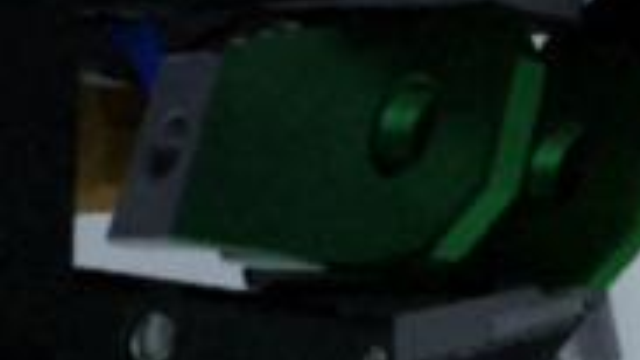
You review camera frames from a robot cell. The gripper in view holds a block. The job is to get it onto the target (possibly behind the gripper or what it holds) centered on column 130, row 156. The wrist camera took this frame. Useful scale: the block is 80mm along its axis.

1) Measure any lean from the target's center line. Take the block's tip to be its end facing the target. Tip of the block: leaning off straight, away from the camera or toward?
Away
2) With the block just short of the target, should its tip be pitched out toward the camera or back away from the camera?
Out toward the camera
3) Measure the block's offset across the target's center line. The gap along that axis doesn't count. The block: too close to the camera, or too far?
Too far
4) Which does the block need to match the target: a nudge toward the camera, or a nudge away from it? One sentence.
It needs a nudge toward the camera.
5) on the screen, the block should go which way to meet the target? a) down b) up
a
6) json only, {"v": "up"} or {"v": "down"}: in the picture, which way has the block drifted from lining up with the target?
{"v": "up"}
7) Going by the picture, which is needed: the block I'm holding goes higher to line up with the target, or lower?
lower
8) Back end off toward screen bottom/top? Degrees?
Toward screen top, 9°
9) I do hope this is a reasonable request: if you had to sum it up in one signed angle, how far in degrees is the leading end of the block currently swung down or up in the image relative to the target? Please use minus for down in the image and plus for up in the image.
-9°
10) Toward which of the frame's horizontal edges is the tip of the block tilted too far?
Toward the bottom edge
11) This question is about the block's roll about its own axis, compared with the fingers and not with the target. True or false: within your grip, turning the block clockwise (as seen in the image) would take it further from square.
True
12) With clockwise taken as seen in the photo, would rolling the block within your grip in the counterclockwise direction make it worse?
No
